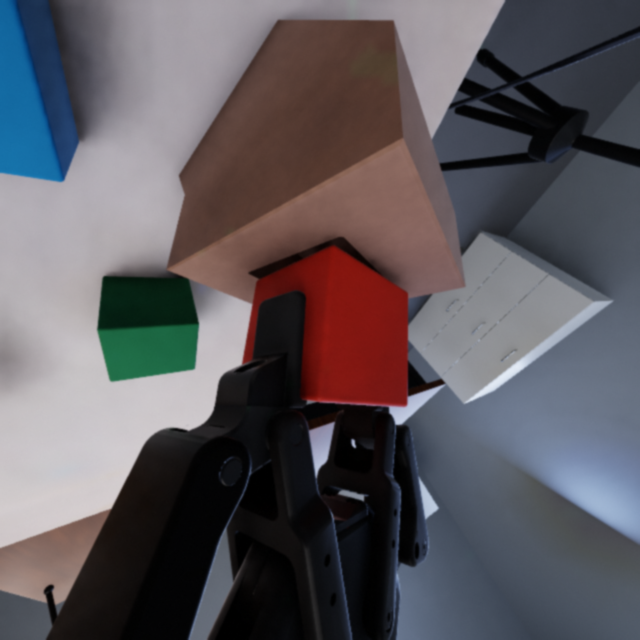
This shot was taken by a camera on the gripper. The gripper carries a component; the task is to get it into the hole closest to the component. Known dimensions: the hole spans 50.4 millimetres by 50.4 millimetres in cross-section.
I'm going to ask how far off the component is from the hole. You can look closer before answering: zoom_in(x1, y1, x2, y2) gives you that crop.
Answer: zoom_in(170, 160, 430, 420)
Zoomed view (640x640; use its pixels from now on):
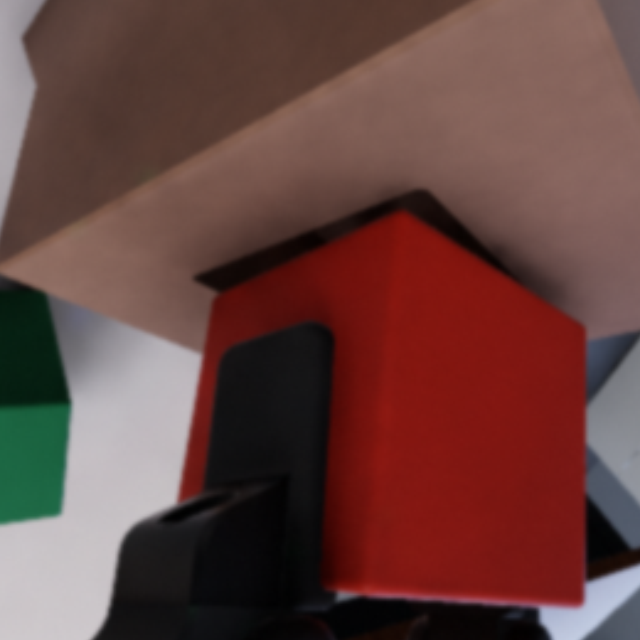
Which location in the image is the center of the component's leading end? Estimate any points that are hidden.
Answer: (397, 308)
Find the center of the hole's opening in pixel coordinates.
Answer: (379, 298)
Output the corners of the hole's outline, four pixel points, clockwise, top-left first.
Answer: (188, 278), (423, 186), (555, 317), (354, 362)
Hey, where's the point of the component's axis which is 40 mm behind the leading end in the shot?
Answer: (377, 529)
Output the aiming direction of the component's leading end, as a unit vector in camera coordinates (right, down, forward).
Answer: [0.10, -0.96, 0.27]
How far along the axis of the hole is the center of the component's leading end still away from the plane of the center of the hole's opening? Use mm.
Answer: 3.9 mm
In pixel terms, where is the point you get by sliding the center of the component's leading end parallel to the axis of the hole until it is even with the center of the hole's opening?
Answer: (397, 290)
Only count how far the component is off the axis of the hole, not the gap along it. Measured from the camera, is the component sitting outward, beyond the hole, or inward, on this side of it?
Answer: Inward
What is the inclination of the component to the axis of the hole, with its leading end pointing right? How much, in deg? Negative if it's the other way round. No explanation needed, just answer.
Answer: +3
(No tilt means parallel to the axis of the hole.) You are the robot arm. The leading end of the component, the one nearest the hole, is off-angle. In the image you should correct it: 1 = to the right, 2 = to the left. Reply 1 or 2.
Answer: 2
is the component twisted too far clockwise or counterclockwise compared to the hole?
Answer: counterclockwise
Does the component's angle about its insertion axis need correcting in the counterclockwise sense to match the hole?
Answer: No.
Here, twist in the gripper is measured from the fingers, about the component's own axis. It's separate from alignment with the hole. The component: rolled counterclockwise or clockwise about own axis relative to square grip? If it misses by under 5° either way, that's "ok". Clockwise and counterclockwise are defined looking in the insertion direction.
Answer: counterclockwise
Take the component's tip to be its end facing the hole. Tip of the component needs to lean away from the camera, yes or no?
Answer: Yes
